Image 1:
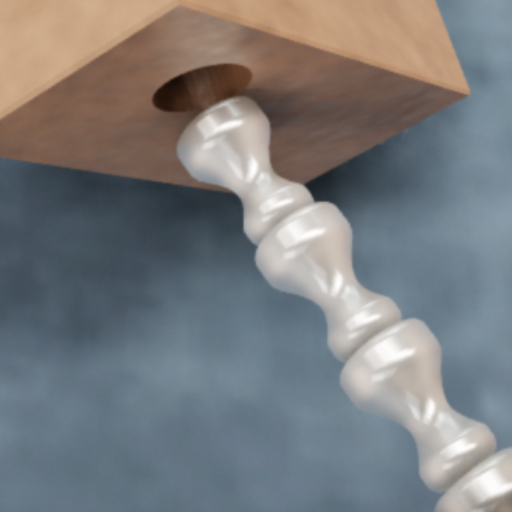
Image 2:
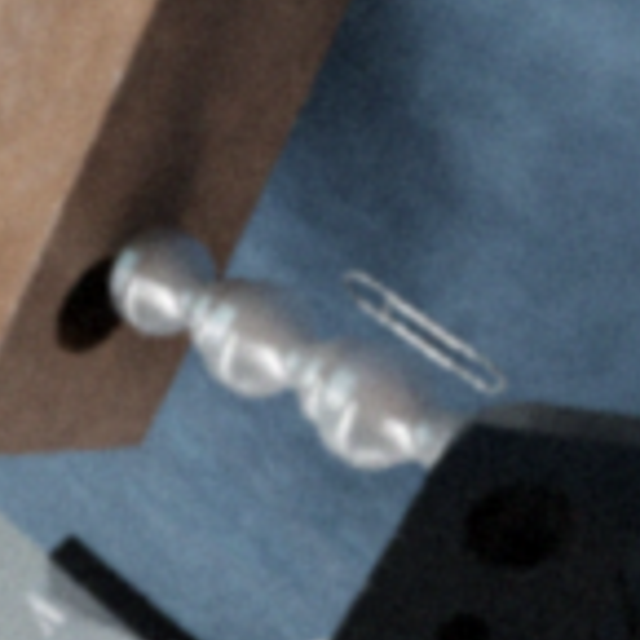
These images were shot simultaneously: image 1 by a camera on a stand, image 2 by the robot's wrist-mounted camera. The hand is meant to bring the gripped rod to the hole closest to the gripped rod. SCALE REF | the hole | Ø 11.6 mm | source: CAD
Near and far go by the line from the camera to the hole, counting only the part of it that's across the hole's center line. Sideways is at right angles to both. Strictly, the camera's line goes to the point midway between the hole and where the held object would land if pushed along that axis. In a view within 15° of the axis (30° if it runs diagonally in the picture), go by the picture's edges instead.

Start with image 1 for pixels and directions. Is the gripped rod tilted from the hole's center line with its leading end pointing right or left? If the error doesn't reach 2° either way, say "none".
left

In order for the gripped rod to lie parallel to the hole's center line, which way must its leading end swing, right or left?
right

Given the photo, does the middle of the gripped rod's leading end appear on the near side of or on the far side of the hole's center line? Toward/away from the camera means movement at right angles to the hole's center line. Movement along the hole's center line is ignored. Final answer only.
far side

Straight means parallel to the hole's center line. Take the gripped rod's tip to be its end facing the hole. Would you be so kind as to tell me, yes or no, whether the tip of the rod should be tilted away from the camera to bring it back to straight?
No

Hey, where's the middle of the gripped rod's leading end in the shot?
(213, 124)

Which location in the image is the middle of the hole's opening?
(202, 88)

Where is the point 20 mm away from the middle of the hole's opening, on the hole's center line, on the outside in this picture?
(251, 255)

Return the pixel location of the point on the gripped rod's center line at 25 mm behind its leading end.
(337, 295)

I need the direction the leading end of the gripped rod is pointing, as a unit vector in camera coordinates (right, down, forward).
[-0.56, -0.69, 0.47]

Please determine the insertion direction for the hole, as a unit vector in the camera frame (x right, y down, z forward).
[-0.28, -0.86, 0.43]

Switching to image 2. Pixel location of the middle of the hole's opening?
(97, 304)

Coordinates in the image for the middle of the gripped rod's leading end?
(150, 274)

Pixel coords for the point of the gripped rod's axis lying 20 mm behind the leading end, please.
(273, 344)

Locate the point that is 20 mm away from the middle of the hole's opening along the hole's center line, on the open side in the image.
(247, 401)

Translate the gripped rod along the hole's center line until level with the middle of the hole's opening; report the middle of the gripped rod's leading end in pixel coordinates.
(134, 264)

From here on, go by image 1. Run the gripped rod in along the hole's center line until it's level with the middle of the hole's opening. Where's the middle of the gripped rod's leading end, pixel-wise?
(208, 107)

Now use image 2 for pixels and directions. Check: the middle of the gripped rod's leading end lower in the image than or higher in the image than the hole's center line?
higher
